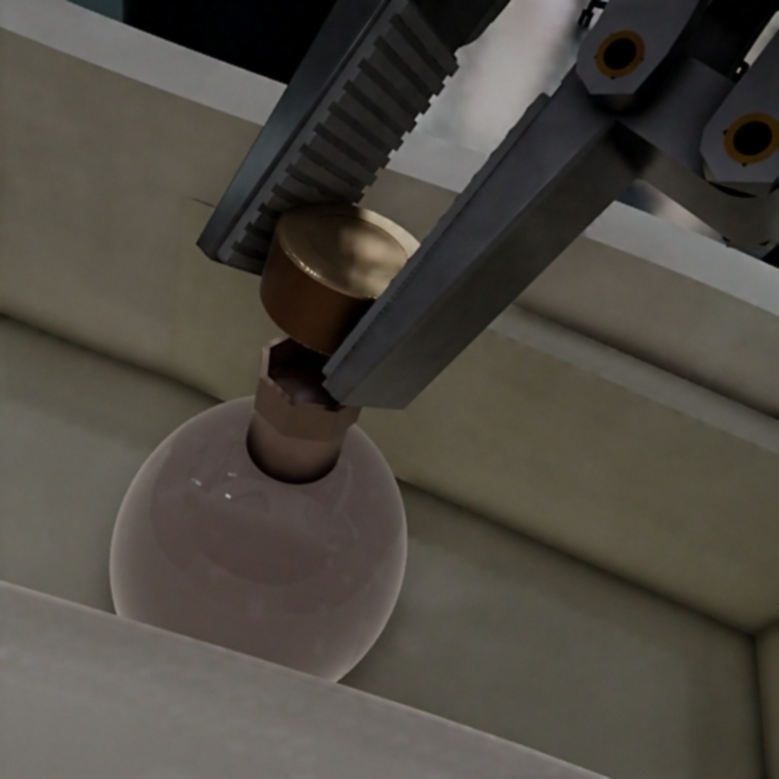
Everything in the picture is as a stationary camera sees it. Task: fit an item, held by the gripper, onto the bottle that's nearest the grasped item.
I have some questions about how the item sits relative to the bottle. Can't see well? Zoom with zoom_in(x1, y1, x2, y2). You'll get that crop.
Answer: zoom_in(170, 180, 470, 480)
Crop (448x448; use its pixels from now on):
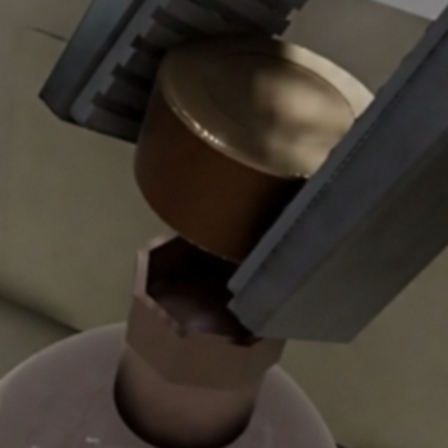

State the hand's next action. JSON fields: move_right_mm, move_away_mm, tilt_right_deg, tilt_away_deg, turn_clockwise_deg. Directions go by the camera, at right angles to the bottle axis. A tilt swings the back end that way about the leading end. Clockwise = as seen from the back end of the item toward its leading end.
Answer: {"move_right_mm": -0.3, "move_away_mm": 0.6, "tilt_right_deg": -4, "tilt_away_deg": -5, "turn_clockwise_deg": 0}

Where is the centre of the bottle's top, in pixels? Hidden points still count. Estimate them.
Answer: (217, 282)

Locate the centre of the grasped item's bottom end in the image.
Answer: (245, 191)

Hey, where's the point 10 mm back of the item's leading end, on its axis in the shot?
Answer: (270, 128)

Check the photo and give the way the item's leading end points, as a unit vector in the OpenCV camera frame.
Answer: [-0.34, 0.69, 0.64]

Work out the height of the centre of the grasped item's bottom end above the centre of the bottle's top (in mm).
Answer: 17.7 mm

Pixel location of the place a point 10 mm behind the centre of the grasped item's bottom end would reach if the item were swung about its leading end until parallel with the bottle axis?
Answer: (263, 130)

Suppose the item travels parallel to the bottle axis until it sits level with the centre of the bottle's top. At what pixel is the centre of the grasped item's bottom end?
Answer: (218, 285)
